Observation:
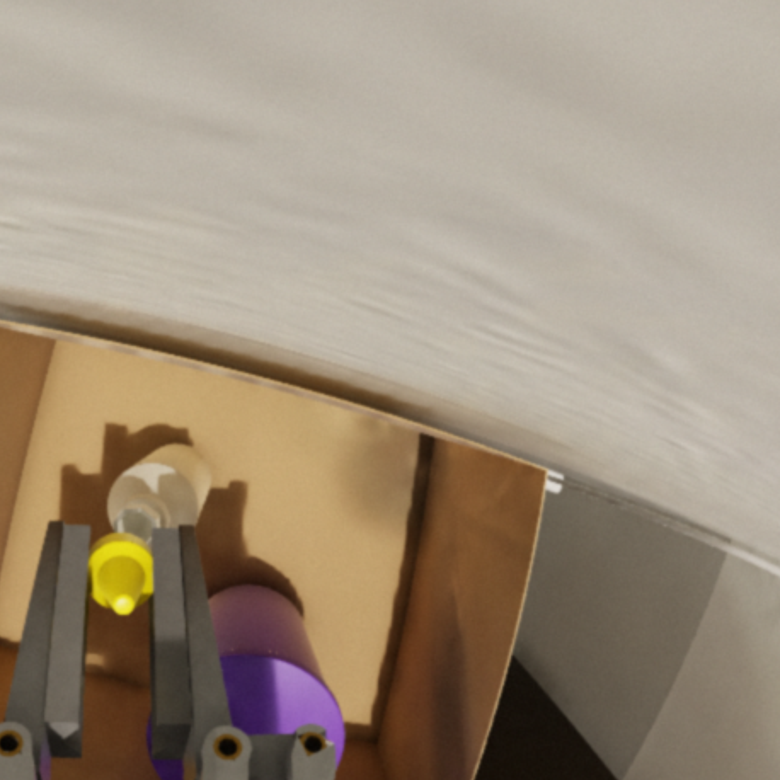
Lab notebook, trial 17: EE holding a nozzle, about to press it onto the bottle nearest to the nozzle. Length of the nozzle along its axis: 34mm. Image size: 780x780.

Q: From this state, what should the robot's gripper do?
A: Tilt the nozzle's rear end 13° left, pivoting on its leading end. Shift the nozzle 4 mm up in the image. Then guide it straight on.
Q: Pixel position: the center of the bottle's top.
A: [135, 530]
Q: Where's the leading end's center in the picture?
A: [120, 565]
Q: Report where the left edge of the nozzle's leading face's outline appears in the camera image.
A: [85, 566]
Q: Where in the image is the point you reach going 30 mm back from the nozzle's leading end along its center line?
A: [123, 599]
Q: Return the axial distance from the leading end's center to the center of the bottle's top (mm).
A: 26 mm
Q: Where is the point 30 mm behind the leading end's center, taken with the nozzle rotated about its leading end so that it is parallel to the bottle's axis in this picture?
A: [95, 600]
